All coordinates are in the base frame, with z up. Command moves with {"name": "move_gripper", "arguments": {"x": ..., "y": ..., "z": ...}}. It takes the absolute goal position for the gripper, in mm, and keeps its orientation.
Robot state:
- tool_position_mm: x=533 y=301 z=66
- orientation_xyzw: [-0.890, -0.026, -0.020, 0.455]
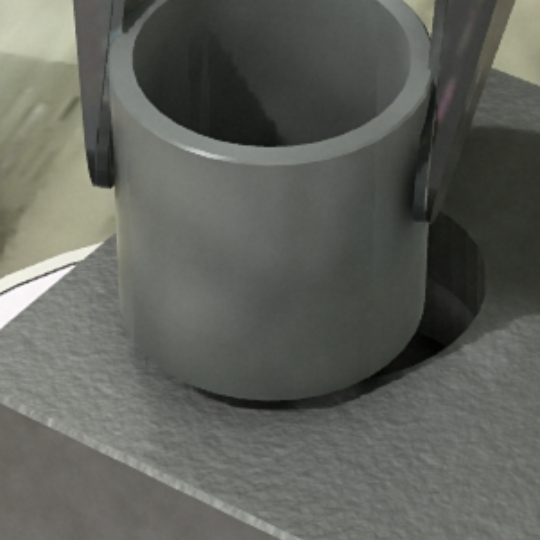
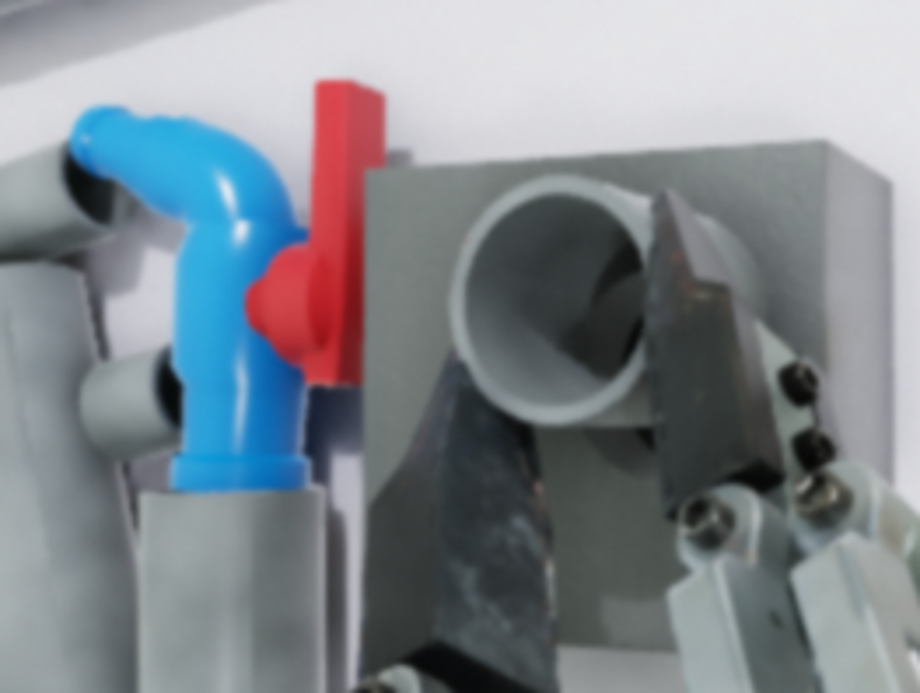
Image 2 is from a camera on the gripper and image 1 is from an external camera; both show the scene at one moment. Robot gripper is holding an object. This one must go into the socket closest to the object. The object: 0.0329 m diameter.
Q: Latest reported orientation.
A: [-0.890, -0.026, -0.020, 0.455]

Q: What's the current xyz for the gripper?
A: x=533 y=301 z=66

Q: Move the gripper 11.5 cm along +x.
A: {"name": "move_gripper", "arguments": {"x": 648, "y": 301, "z": 66}}
